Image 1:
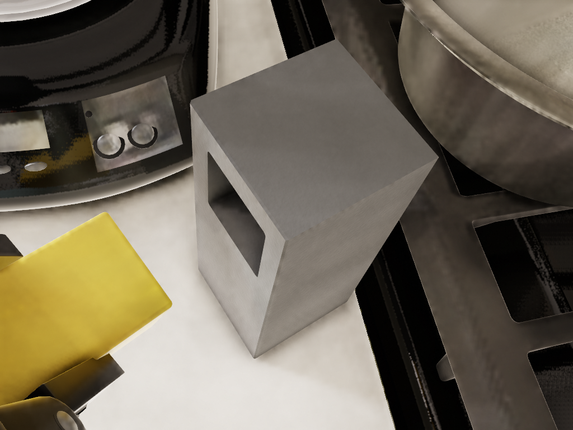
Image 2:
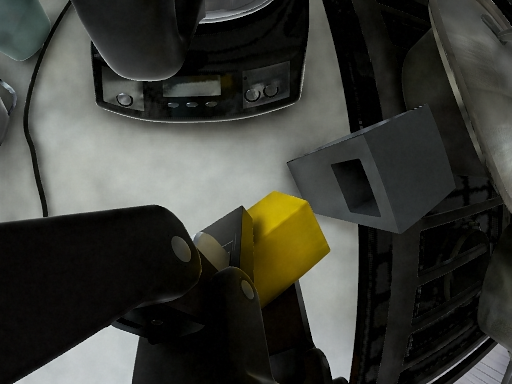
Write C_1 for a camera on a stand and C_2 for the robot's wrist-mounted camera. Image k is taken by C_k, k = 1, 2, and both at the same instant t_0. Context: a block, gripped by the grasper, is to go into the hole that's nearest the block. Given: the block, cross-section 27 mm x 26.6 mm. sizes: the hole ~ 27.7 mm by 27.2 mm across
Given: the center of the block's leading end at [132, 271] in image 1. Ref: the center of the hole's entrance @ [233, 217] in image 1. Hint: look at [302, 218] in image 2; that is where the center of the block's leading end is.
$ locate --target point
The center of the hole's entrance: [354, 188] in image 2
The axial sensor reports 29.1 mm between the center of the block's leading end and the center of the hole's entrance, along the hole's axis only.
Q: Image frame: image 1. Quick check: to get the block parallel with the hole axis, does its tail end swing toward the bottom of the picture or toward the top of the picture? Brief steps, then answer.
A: Leading end at [132, 271]
30 mm back along its center line: [16, 345]
If it were straight, that would be at [10, 334]
The difference has a component of 12.5 px toward the bottom of the picture
At about 4.49 px/mm, that's 12.5 / 4.49 = 2.8 mm
Its tail end leans asin(2.8 / 30) = 5° that way, so its leading end points toward the top of the picture
Answer: up

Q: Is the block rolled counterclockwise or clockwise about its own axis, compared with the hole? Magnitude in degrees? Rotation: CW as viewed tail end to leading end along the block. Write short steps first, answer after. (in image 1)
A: Across its leading end, its midline runs from [101, 227] to [164, 315]
Matched to the hole, that would run from [101, 233] to [165, 311]
So it's rolled about 14° clockwise
Answer: 14 degrees clockwise

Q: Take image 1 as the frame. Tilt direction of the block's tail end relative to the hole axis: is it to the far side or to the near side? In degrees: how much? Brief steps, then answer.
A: If it were straight, the block would be seen about 86° from end-on
It's seen about 76° from end-on
Its tail end leans 86 - 76 = 10° to the near side, so its leading end points to the far side
Answer: 10 degrees to the near side

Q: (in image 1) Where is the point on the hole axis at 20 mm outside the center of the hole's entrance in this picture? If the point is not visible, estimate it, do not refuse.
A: [165, 252]

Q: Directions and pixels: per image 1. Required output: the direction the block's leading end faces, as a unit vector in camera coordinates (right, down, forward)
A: [0.71, -0.49, 0.50]

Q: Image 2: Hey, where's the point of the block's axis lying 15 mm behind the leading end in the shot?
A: [275, 240]

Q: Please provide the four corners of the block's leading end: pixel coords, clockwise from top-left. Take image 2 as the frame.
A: [273, 189], [308, 199], [332, 251], [297, 232]

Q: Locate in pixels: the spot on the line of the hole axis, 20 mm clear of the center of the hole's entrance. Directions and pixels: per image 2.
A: [319, 208]

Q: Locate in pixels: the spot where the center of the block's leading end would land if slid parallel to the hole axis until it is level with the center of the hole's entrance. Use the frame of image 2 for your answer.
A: [354, 189]

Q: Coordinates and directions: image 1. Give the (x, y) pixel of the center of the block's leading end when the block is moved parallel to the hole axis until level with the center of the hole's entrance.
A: [234, 218]

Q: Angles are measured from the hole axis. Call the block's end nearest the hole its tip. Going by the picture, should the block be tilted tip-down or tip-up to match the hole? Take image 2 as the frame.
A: tip-down

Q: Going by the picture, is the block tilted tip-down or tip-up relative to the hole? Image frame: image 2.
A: tip-up
